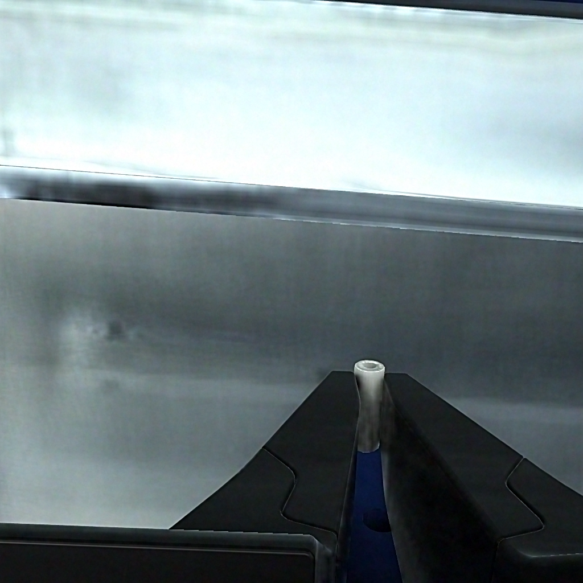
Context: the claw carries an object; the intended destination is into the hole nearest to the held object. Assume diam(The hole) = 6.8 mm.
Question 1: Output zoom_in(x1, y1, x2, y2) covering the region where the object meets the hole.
zoom_in(230, 250, 530, 550)
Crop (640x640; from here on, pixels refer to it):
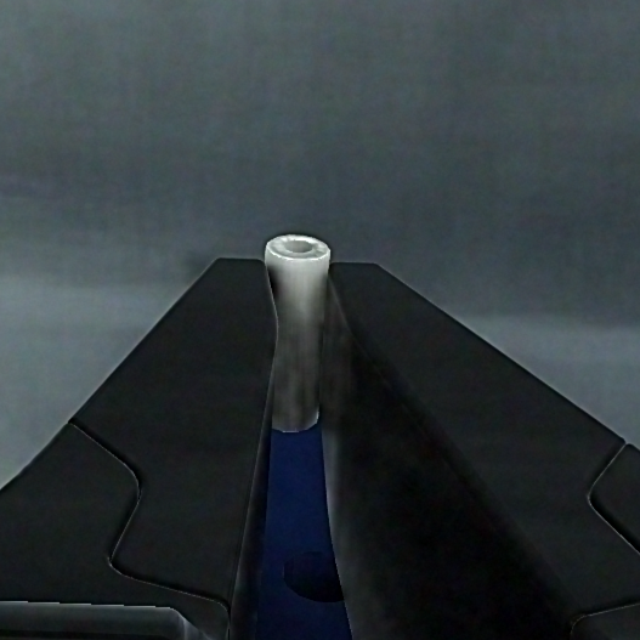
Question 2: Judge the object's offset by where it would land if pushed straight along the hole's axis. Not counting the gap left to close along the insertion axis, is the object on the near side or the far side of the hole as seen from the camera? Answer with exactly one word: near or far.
near
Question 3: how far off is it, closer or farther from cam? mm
closer, 3 mm
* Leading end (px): (287, 416)
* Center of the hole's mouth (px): (321, 576)
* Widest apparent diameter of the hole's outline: 80 px
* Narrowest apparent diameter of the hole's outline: 50 px
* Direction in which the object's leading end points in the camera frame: [-0.02, 0.95, 0.31]
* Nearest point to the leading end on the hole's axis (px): (333, 405)
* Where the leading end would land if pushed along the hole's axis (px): (277, 590)
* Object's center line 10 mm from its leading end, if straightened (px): (293, 304)
